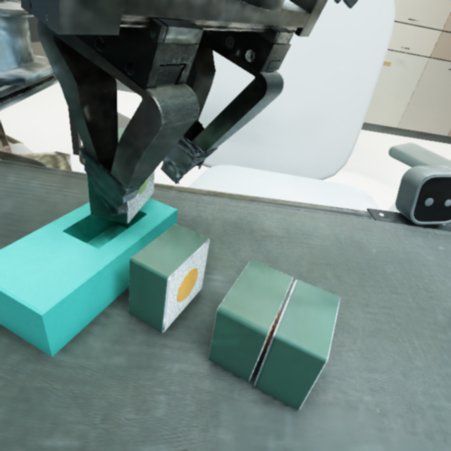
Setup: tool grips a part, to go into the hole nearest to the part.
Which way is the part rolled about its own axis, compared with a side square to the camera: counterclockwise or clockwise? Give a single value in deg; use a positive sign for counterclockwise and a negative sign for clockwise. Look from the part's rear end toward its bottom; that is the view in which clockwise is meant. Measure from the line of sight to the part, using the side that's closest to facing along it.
-25

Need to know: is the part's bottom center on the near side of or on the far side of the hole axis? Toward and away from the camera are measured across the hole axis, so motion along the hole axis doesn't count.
far side

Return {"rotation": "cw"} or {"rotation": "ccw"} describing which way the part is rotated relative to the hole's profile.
{"rotation": "ccw"}
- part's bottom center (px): (124, 203)
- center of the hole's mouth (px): (107, 222)
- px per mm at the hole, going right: 2.0
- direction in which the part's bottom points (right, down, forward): [-0.17, 0.81, 0.56]
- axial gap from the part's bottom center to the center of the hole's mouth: 5.0 mm
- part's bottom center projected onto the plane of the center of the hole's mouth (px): (124, 210)
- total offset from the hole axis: 14.2 mm
